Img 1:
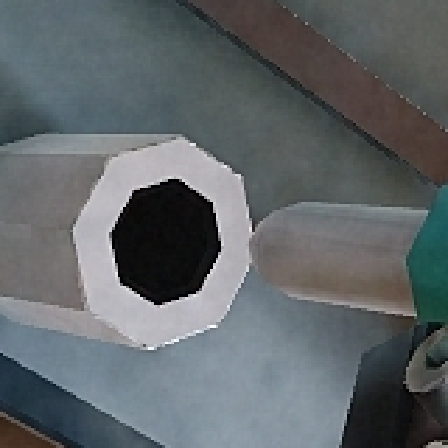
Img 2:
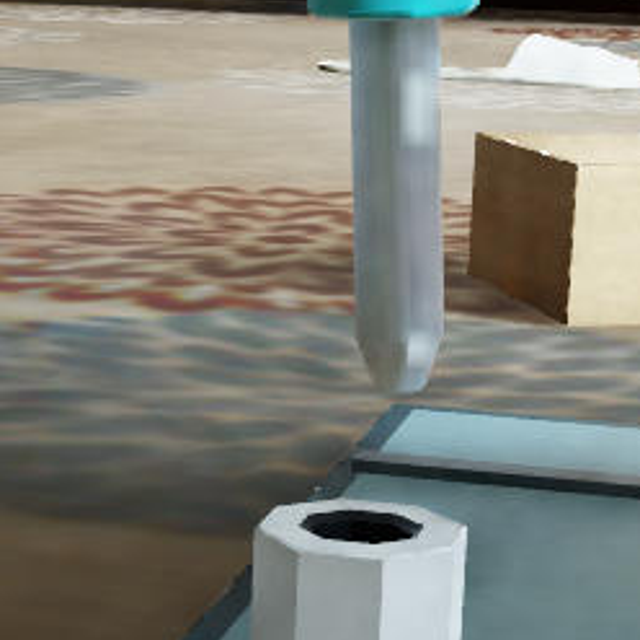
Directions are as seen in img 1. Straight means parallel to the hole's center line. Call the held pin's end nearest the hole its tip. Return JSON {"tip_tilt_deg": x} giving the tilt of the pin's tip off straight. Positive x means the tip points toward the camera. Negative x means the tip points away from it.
{"tip_tilt_deg": -3.9}
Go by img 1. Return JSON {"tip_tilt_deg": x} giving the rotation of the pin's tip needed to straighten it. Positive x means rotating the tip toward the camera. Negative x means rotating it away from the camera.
{"tip_tilt_deg": 3.9}
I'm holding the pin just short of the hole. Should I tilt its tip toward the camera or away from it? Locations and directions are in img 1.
Toward the camera.
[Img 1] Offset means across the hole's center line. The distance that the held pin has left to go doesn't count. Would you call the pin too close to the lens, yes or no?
No
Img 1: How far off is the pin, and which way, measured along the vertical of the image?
0.6 mm toward the top
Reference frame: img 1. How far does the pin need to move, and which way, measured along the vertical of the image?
0.6 mm toward the bottom
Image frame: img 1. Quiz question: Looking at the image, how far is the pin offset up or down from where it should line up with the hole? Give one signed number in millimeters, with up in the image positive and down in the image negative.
+0.6 mm
